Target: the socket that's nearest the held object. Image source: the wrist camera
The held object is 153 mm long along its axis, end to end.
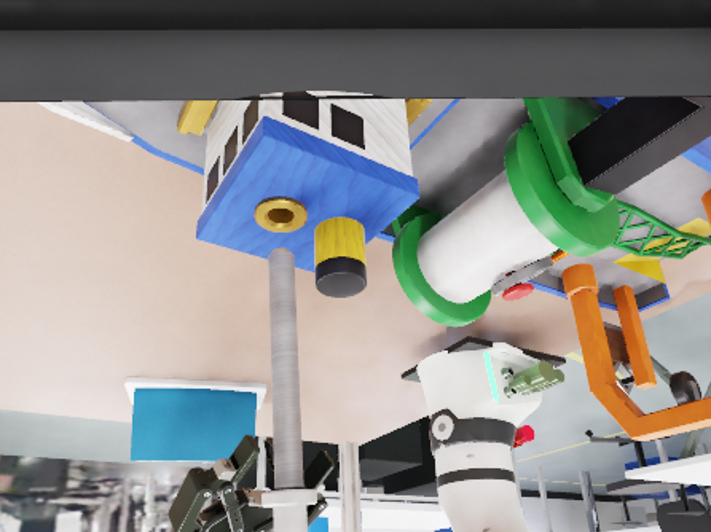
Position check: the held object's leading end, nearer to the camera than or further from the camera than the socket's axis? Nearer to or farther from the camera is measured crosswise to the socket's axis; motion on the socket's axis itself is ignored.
nearer

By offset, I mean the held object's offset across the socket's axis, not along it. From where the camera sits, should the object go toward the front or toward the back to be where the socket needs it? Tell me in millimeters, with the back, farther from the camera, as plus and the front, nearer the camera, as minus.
+1.5 mm

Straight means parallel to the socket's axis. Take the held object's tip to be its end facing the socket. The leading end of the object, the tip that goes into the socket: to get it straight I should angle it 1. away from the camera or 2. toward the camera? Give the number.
1

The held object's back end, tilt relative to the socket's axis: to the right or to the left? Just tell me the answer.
right

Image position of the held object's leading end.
(280, 251)

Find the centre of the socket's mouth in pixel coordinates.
(280, 218)

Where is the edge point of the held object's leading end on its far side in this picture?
(280, 256)

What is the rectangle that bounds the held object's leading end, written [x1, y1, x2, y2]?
[268, 245, 292, 256]

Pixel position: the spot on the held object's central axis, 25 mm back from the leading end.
(283, 328)

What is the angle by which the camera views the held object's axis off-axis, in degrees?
64

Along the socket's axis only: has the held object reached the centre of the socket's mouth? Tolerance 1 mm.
no

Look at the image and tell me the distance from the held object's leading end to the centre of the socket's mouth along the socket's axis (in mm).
13.3

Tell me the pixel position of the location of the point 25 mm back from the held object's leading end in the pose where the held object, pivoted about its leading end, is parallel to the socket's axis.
(280, 324)

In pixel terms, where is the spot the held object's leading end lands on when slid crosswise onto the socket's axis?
(280, 253)

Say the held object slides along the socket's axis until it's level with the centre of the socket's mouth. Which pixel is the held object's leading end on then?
(281, 215)
